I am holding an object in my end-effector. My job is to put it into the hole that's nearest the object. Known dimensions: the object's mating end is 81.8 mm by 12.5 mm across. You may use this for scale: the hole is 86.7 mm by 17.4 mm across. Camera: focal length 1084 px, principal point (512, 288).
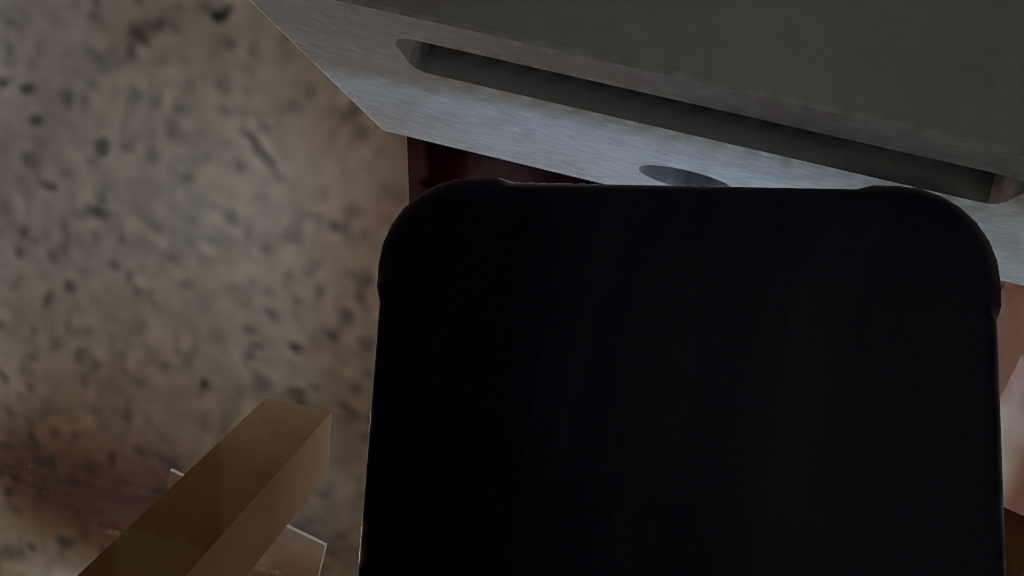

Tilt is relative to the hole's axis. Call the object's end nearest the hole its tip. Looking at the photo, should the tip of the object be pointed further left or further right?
It should be pointed further right.
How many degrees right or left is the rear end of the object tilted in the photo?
12° right.
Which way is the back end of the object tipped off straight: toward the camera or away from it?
The back end is tipped toward the camera.
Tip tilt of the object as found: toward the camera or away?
As found, the tip is tilted 7° away from the camera.
